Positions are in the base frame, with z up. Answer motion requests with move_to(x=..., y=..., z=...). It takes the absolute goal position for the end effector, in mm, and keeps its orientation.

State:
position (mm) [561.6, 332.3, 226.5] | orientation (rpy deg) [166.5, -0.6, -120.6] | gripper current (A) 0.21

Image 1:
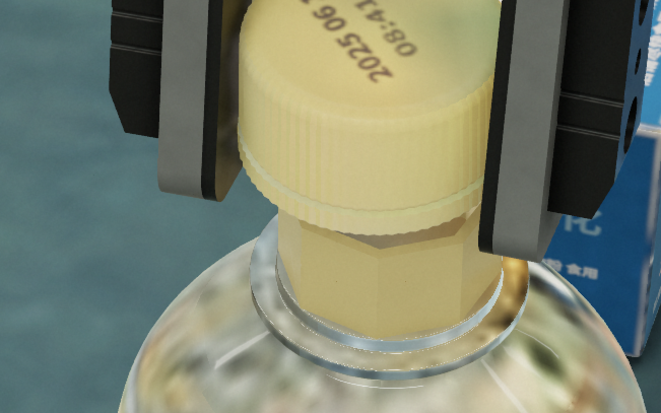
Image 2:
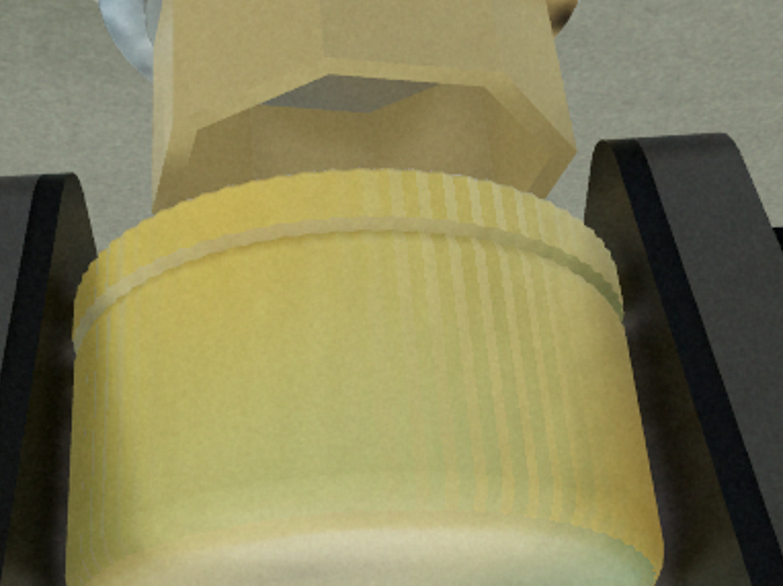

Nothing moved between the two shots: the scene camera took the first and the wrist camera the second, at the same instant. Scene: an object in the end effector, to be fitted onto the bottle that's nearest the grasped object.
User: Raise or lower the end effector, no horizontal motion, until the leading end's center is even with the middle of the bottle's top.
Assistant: move_to(x=561.6, y=332.3, z=219.3)
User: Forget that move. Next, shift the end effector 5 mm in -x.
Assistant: move_to(x=556.6, y=332.3, z=226.5)
